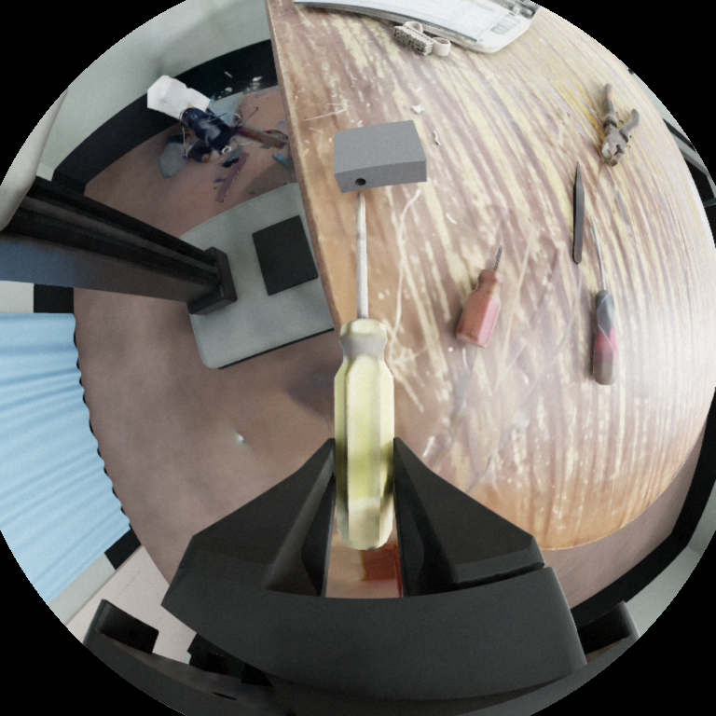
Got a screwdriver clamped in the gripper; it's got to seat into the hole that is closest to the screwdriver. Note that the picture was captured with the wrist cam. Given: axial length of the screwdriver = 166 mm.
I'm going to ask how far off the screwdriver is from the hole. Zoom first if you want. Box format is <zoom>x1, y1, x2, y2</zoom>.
<zoom>310, 160, 410, 260</zoom>
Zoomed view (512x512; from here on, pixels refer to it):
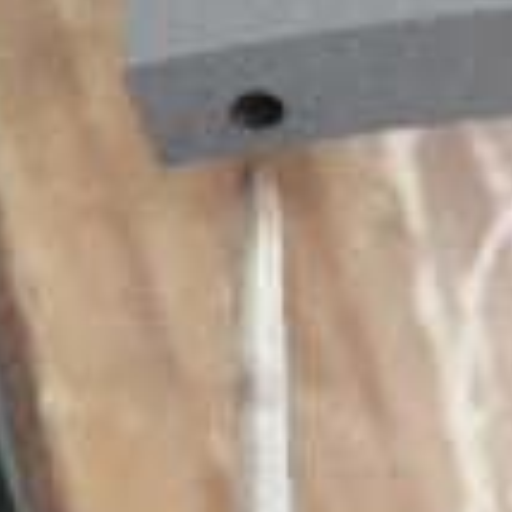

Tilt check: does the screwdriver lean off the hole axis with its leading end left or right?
right

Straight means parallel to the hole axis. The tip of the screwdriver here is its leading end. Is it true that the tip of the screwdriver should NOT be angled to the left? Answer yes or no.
no

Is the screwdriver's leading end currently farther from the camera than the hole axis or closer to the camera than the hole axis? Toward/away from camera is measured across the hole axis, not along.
farther

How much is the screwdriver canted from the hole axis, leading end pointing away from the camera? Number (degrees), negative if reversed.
-4

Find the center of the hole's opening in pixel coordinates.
(256,111)

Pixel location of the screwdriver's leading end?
(253,165)

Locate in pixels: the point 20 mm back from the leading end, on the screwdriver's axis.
(256,321)

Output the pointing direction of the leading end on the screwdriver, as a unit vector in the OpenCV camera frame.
[-0.01, -0.99, 0.12]

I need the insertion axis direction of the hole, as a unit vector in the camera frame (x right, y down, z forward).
[-0.04, -0.98, 0.19]

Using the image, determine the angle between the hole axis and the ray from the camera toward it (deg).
42

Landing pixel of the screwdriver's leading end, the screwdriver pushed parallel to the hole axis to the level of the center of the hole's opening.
(250,123)
